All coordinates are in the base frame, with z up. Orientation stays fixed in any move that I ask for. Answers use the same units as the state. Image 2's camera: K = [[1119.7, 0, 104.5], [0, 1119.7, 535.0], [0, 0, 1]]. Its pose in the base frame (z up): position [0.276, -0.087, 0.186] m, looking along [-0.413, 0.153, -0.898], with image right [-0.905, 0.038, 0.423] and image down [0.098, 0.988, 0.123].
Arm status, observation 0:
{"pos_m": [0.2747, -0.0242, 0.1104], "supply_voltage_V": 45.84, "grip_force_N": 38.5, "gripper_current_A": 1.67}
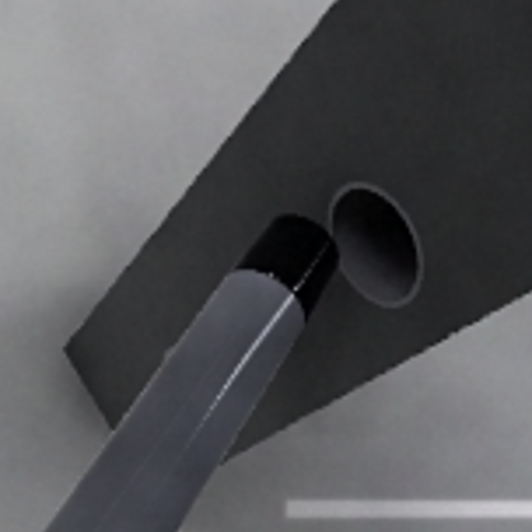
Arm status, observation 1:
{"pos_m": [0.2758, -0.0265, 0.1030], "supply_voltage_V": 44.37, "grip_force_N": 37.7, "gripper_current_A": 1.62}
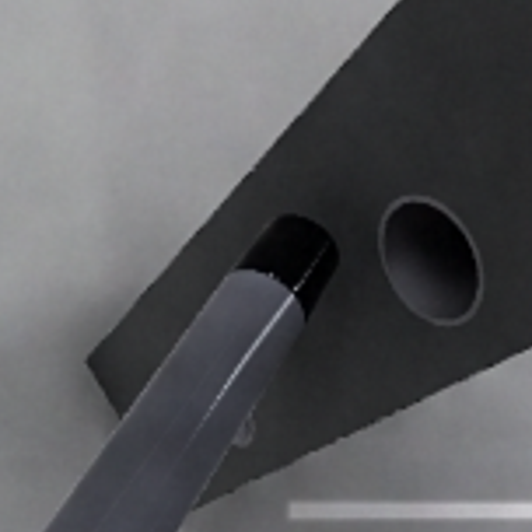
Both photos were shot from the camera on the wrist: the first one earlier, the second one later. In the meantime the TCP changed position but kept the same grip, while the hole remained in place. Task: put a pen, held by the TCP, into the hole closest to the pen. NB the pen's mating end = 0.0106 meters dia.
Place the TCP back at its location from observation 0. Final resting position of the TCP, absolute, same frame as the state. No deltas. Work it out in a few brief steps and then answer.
Now at [0.2758, -0.0265, 0.1030]
Move by [-0.0011, 0.0023, 0.0074]
x: 0.2758 - 0.0011 = 0.2747
y: -0.0265 + 0.0023 = -0.0242
z: 0.1030 + 0.0074 = 0.1104
Answer: [0.2747, -0.0242, 0.1104]
